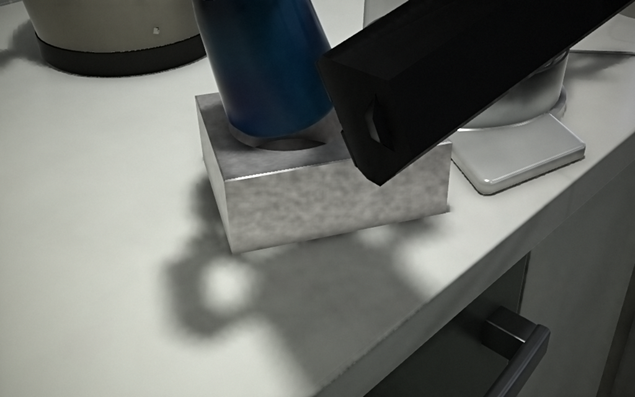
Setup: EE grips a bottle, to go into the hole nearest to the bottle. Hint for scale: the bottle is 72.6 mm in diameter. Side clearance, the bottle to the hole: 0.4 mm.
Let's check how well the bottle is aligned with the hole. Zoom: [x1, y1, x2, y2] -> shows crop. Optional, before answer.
[130, 0, 360, 230]
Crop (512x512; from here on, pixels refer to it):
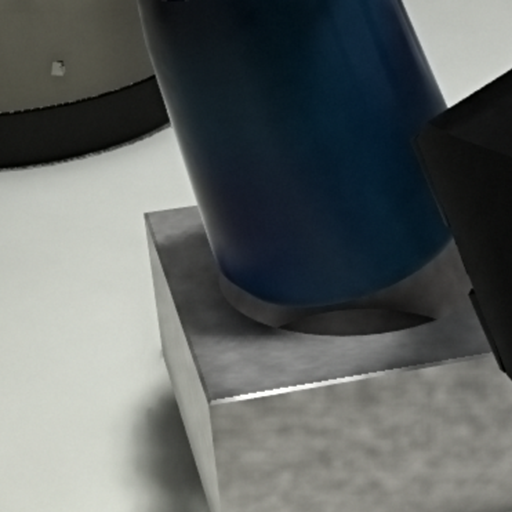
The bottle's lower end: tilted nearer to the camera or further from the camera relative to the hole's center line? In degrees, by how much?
7° further
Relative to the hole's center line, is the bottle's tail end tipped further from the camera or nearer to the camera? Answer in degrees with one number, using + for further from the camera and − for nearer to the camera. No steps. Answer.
-7
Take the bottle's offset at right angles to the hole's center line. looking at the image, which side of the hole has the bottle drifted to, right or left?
left
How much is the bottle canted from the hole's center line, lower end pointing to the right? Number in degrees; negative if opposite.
15
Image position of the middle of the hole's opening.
[354, 269]
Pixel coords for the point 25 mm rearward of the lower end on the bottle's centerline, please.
[320, 149]
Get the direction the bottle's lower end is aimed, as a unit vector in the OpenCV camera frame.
[0.28, 0.72, 0.63]
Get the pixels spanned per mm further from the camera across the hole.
1.7
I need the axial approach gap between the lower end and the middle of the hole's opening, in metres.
0.012
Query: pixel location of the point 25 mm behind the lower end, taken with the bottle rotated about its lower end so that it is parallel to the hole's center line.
[344, 140]
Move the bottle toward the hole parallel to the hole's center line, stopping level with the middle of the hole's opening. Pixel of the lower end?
[351, 269]
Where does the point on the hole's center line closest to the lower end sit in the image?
[352, 228]
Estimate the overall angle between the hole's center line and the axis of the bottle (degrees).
16
